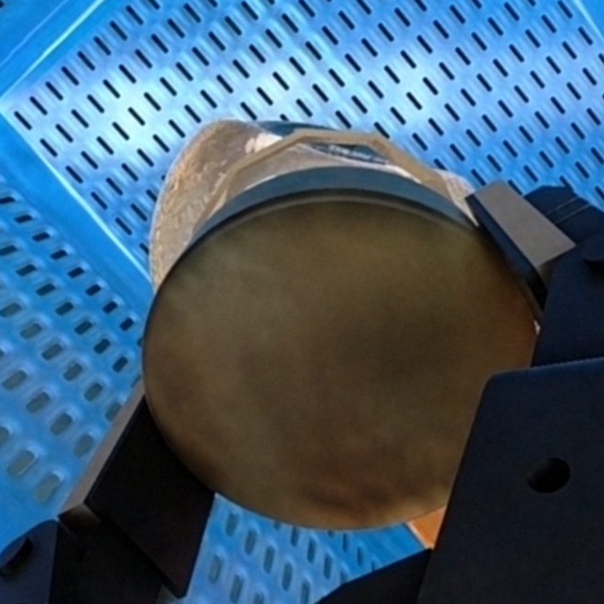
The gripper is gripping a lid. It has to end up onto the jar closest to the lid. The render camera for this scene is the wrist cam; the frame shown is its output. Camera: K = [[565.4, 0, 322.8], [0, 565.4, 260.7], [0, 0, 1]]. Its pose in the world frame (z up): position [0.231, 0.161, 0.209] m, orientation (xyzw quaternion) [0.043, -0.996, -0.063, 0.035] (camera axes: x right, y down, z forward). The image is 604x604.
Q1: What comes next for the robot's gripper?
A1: Tilt the lid's tail end 5 degrees to the right and 15 degrees toward the top of the picture, pivoting on its leading end. Shift the lid 1.03 cm toward the top of the picture. Then guide it straight on.
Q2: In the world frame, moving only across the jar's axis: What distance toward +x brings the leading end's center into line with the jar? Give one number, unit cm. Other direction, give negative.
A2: 0.15
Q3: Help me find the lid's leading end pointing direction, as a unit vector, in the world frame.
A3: [-0.07, -0.26, -0.96]
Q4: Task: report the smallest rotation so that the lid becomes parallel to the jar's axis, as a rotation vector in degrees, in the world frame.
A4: [15, -4, 0]
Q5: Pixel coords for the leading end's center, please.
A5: (338, 332)
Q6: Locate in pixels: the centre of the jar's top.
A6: (332, 273)
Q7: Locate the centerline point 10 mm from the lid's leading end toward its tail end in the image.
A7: (338, 361)
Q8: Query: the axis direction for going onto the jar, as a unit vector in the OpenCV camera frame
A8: [-0.06, -0.13, 0.99]
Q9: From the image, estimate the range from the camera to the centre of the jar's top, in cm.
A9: 11.6 cm
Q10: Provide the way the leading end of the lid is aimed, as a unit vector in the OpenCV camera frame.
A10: [0.03, -0.38, 0.93]
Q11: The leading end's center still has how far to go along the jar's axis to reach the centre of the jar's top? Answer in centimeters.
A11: Unclear from nearly end-on: roughly 0.00 to 1.30 cm. A look from the side would settle it.
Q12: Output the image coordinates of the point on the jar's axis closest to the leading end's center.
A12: (335, 280)
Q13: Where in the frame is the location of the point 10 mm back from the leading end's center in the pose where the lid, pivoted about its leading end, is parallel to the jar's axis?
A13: (343, 347)
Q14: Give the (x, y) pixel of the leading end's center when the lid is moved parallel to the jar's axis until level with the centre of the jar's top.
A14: (334, 322)
